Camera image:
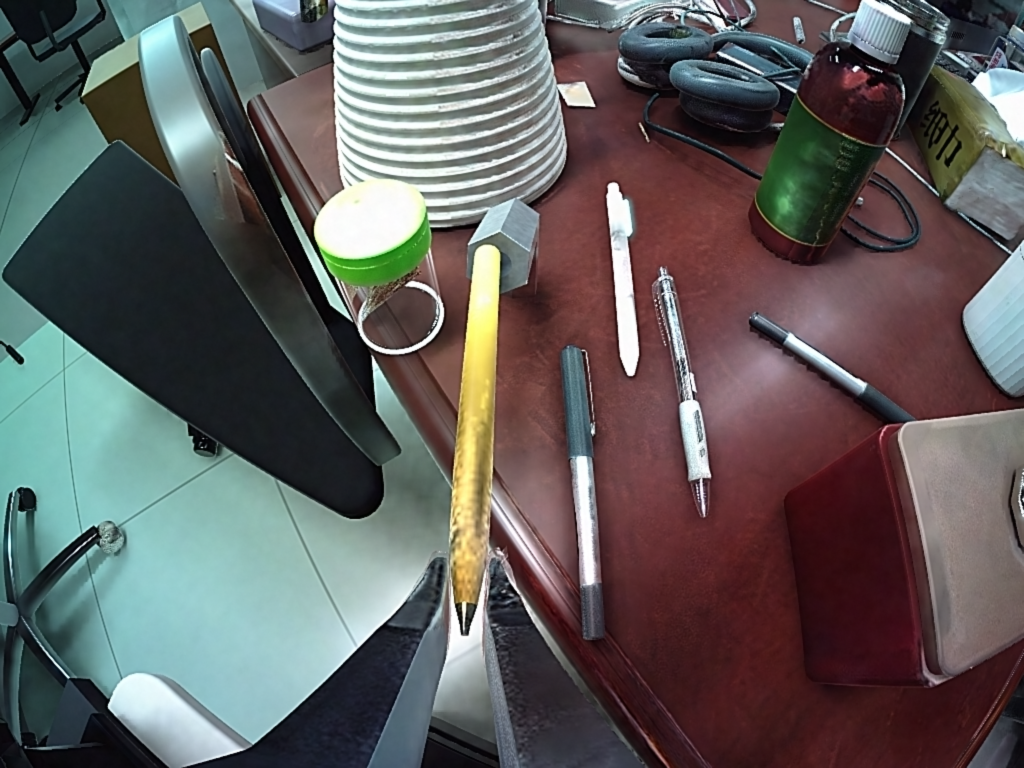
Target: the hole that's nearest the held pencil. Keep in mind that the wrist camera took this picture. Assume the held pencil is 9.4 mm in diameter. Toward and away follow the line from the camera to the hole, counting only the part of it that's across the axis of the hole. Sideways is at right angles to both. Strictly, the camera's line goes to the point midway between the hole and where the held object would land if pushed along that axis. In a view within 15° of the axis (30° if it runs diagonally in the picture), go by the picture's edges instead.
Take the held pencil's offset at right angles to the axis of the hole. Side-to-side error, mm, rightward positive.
-4.7 mm
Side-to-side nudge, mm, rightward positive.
4.7 mm
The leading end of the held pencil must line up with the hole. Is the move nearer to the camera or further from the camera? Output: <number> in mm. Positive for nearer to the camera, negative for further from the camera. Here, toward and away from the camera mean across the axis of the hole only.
-3.0
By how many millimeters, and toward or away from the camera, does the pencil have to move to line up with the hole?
3.0 mm away from the camera.
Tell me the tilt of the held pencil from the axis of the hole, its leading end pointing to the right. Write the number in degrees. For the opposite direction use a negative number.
-11
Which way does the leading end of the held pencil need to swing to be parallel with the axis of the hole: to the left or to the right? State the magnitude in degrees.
right, 11 deg
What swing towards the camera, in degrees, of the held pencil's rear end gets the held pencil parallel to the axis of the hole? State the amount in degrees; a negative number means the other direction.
+9
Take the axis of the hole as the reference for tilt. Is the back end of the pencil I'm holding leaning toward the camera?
No.
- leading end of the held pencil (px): x=487, y=255
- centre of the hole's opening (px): x=497, y=264
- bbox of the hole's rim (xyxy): [483, 251, 511, 277]
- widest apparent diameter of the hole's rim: 29 px
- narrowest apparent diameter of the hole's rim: 26 px
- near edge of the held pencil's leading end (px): x=492, y=245
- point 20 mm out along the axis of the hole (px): x=489, y=285
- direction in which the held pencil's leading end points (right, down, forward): [0.00, -0.74, 0.68]
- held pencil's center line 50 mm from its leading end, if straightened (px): x=459, y=317
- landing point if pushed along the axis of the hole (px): x=488, y=253
